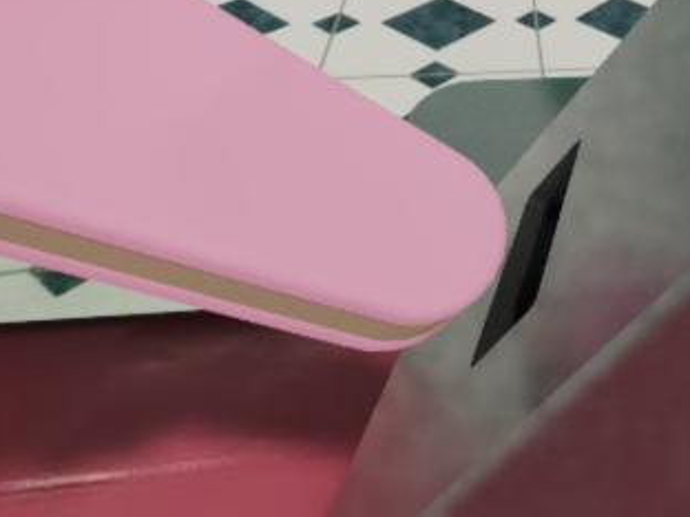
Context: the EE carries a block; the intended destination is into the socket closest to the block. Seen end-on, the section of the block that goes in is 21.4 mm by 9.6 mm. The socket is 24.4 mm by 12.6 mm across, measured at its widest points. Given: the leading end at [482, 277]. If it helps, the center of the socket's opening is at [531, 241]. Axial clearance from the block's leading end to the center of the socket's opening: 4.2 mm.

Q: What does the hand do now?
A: Swing the block's tail end 3 deg up in the image and 5 deg away from the camera, pivoting on its leading end. Roll it 9 deg counterclockwise, as seen from its tail end. Shift the block 5.2 mm up in the image and 6.6 mm away from the camera. Then guide it straight in.
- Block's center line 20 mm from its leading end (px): [282, 187]
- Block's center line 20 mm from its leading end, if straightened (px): [290, 176]
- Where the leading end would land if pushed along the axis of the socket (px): [518, 296]
